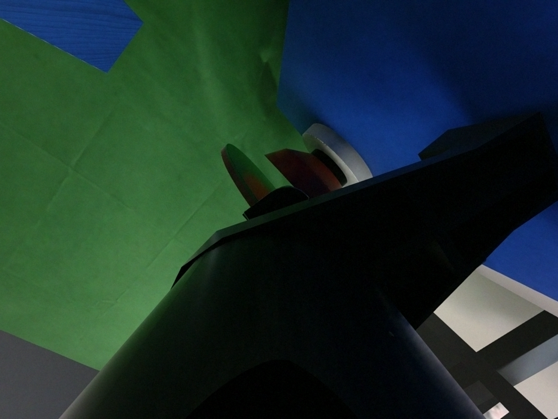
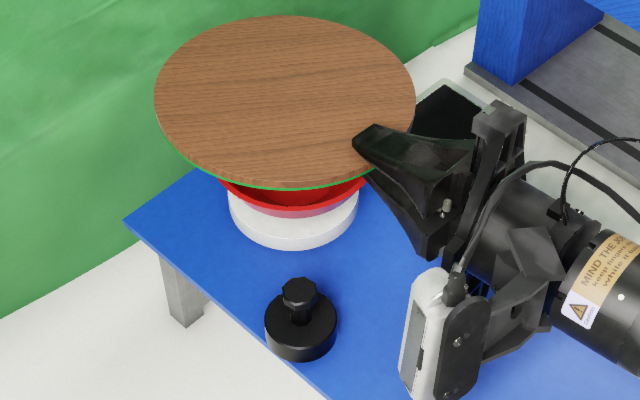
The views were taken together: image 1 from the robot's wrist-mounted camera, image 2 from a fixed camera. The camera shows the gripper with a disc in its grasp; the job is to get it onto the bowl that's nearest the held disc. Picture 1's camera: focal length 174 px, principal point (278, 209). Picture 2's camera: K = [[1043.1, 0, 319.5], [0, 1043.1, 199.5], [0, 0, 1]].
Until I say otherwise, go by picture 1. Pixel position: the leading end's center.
(278, 202)

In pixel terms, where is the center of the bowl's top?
(300, 194)

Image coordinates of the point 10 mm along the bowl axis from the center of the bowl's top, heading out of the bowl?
(293, 200)

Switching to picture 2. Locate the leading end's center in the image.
(285, 100)

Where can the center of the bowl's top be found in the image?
(294, 144)

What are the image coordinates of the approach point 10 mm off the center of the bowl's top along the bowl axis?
(293, 133)

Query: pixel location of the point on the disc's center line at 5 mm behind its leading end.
(285, 93)

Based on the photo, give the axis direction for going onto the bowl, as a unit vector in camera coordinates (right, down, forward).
[0.00, 0.65, 0.76]

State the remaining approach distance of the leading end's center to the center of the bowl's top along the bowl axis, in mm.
23.9 mm

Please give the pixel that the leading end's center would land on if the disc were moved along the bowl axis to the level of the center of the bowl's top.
(286, 128)

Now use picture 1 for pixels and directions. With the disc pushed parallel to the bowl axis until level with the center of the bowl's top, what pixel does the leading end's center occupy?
(294, 187)

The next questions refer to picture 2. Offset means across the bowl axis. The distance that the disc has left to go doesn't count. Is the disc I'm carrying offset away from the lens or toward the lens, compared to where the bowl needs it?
It's offset away from the lens.

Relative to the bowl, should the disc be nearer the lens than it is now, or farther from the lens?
Nearer

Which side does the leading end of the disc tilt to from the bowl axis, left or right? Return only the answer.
Left

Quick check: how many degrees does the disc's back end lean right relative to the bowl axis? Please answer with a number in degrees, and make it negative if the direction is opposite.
3

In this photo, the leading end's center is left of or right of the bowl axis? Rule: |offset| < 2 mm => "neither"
Left

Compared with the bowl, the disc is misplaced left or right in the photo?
Left

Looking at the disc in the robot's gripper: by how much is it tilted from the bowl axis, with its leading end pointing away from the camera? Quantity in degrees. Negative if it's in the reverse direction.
-5

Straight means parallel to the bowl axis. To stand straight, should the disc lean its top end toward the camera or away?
toward
